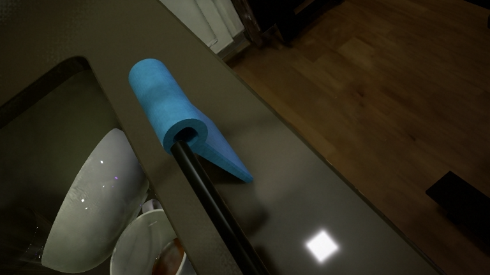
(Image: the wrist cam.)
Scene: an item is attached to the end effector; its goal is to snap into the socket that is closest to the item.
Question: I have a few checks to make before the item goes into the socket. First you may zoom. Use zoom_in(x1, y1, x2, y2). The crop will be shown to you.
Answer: zoom_in(110, 110, 210, 210)
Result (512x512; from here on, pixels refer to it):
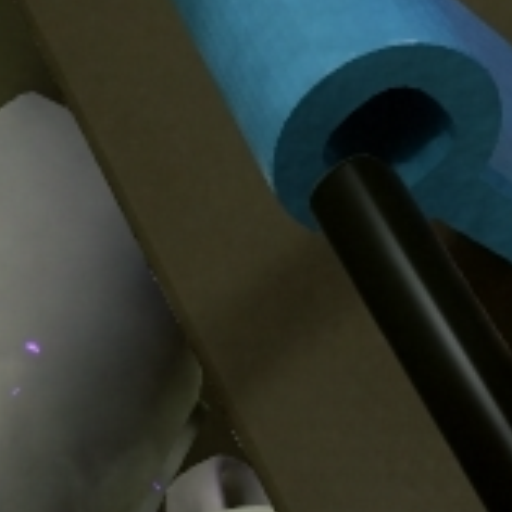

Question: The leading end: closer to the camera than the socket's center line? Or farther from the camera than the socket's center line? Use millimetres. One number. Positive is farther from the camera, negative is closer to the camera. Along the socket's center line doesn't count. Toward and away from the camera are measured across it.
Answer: -6.6

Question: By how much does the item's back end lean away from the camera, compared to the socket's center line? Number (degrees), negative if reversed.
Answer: 6

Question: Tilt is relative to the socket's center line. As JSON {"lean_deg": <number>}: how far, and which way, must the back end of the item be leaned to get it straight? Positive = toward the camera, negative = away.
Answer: {"lean_deg": 6}

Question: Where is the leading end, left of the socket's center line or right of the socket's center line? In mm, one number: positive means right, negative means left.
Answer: -4.9

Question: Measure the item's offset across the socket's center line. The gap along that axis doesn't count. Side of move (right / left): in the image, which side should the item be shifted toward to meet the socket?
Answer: Right

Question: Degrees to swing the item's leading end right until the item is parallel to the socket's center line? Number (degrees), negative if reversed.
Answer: 1

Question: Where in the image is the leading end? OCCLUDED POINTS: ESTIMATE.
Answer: [348, 183]

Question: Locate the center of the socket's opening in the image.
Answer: [390, 144]

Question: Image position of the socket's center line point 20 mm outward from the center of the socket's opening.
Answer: [472, 280]

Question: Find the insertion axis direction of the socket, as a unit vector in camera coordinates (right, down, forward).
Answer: [-0.46, -0.59, 0.67]

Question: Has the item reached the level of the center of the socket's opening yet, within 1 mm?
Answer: No

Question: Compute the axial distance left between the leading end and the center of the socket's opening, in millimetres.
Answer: 8.7 mm

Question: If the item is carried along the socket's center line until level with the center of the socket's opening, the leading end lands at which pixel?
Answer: [315, 125]

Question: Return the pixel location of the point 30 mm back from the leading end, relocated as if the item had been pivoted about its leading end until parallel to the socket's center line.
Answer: [481, 416]

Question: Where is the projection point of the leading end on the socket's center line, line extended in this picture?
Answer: [424, 201]
